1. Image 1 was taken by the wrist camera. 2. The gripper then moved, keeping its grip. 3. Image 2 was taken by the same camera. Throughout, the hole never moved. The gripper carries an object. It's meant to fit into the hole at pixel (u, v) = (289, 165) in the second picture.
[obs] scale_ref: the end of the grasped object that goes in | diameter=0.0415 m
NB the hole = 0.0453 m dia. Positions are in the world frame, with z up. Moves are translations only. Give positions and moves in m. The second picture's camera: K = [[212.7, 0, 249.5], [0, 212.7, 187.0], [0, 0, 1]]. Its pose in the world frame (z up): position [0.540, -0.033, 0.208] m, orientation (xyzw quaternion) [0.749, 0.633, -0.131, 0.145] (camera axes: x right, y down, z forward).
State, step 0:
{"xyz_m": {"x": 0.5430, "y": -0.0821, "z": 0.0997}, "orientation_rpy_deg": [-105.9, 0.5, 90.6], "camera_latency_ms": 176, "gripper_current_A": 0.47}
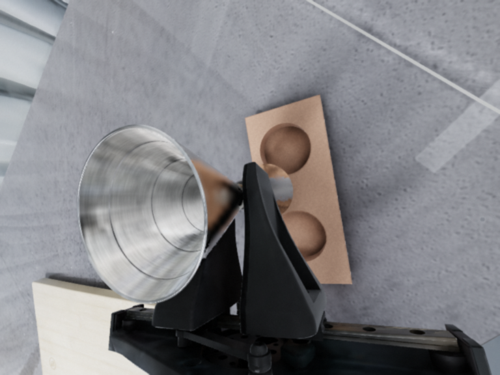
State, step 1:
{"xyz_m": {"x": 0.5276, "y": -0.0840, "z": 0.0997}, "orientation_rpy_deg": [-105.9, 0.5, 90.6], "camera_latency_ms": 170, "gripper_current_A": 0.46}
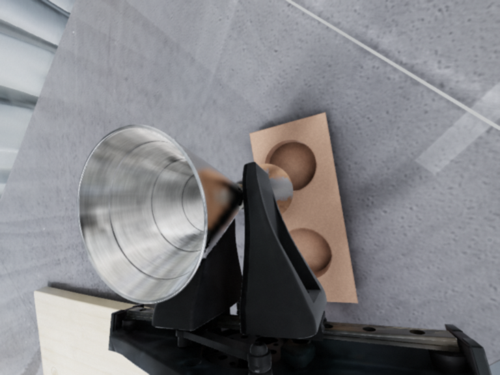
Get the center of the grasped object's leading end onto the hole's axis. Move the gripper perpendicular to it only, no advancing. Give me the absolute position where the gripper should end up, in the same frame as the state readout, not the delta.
{"x": 0.5095, "y": -0.0700, "z": 0.0997}
